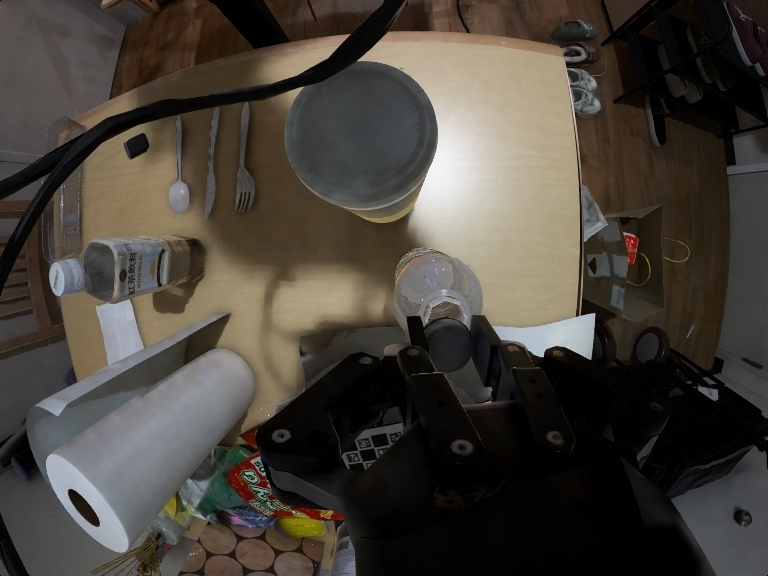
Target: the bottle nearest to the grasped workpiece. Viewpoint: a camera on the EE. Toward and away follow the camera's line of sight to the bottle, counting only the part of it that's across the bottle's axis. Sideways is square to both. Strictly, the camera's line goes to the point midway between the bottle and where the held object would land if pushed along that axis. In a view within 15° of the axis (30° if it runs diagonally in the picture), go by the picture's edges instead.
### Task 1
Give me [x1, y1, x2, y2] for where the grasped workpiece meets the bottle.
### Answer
[380, 270, 500, 390]
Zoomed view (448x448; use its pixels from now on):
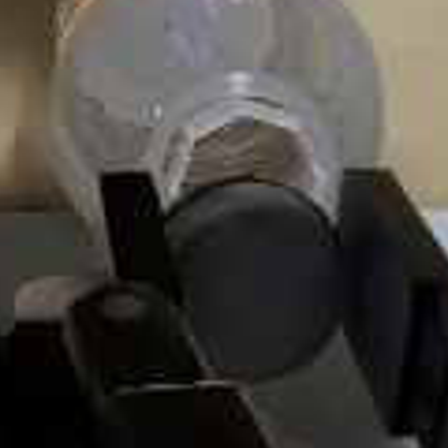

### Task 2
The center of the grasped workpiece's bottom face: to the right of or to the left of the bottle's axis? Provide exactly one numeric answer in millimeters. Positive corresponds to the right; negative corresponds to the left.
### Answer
-6.6

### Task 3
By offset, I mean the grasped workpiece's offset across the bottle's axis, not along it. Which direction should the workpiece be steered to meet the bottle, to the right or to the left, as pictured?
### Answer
It should be steered to the right.

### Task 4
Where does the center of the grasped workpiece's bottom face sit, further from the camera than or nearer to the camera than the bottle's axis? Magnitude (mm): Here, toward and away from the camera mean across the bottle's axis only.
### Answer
Further, 7.0 mm

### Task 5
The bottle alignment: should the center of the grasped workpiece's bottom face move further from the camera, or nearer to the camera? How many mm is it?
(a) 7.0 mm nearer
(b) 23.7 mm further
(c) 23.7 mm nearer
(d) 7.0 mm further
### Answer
a

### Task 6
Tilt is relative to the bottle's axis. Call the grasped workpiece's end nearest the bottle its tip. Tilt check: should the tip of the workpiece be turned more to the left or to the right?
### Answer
right

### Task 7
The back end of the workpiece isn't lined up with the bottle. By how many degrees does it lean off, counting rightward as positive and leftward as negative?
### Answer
+5°
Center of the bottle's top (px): [248, 184]
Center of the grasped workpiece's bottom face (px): [241, 278]
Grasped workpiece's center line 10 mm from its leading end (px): [254, 295]
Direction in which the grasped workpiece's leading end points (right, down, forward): [0.00, -0.06, 1.00]
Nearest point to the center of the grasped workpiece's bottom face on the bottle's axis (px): [264, 216]
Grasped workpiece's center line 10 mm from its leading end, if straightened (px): [250, 302]
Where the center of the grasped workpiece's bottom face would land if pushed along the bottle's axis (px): [227, 241]
